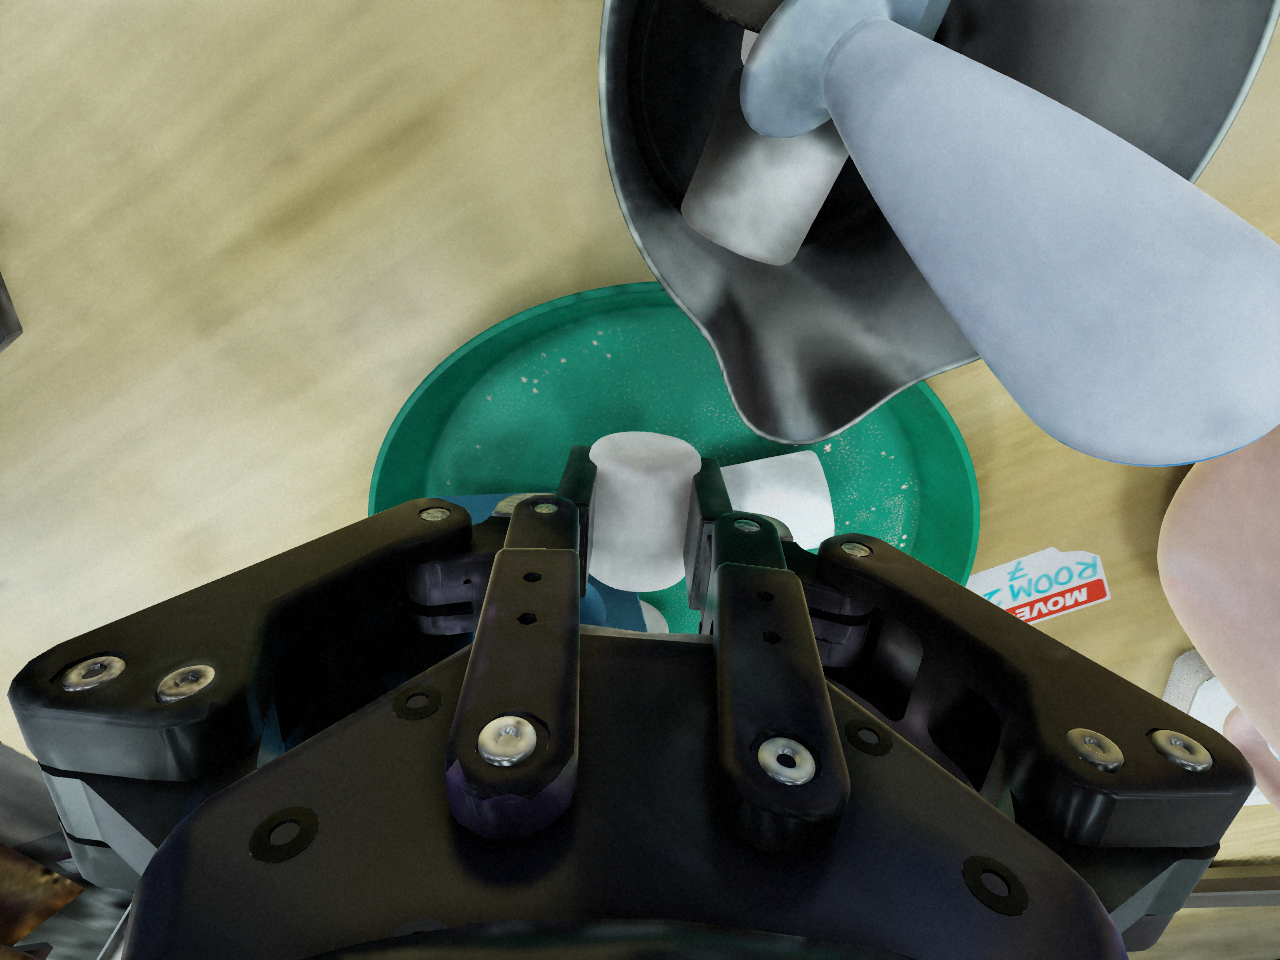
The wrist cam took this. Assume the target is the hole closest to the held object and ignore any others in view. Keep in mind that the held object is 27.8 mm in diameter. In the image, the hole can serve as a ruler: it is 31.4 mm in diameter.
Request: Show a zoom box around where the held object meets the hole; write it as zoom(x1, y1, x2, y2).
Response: zoom(410, 310, 850, 750)
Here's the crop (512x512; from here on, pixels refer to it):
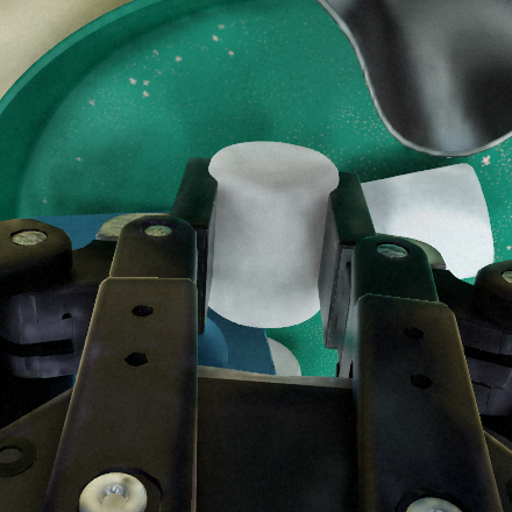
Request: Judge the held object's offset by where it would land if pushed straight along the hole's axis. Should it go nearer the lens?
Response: Yes
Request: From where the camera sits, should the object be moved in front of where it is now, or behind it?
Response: in front
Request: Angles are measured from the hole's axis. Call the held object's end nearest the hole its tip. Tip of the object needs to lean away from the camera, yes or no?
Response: Yes
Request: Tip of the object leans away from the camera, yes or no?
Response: No
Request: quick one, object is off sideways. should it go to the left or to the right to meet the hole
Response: to the left
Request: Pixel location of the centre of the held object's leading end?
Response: (262, 295)
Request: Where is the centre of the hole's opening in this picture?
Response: (152, 353)
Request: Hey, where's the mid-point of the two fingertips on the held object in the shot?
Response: (270, 204)
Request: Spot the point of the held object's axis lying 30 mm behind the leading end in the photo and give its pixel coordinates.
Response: (274, 172)
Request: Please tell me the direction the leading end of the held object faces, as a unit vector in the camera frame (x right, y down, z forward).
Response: [-0.08, 0.90, 0.42]
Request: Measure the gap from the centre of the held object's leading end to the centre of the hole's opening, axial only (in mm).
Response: 4.3 mm
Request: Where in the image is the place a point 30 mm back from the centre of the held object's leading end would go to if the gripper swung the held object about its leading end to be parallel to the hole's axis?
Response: (273, 183)
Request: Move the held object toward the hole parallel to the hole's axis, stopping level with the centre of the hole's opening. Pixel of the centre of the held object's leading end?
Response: (260, 309)
